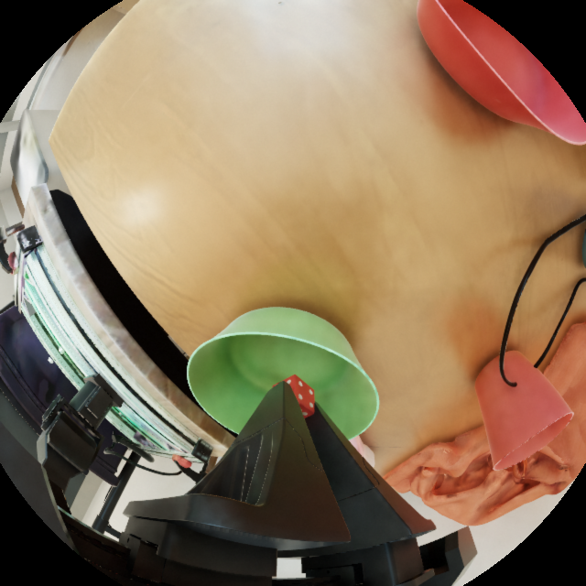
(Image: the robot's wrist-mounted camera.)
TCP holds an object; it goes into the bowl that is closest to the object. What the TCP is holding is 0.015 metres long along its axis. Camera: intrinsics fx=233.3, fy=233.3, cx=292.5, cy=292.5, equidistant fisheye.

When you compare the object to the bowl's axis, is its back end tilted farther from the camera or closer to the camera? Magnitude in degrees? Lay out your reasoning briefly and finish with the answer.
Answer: Leading end at (293, 387)
10 mm back along its center line: (292, 404)
If it were straight, that would be at (290, 404)
The difference has a component of 0.7 px closer to the camera
At about 1.2 px/mm, that's 0.7 / 1.2 = 0.6 mm
Its back end leans asin(0.6 / 10) = 3° that way, so its leading end points farther from the camera
=> closer, 3°
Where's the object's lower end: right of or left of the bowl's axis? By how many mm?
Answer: right, 5.7 mm
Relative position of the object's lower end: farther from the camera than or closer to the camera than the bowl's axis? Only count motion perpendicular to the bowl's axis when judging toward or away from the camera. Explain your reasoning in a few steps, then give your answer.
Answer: Leading end at (293, 387), bowl at (277, 408)
Gap along the axis ≈ 7.7 mm
Pushed straight in, it lands at (295, 375)
Its miss has a component of 35.6 px closer to the camera
Scale that way ≈ 1.03 px/mm
Offset = 35.6 / 1.03 = 34.6 mm
=> closer
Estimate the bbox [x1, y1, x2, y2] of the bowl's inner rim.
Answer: [188, 334, 376, 447]
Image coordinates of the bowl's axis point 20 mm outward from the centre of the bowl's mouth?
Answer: (270, 436)
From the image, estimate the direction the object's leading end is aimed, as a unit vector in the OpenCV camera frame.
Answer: [0.06, -0.44, 0.90]
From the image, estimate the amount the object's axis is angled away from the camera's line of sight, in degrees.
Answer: 49°
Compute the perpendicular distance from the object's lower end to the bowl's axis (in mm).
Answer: 35.0 mm
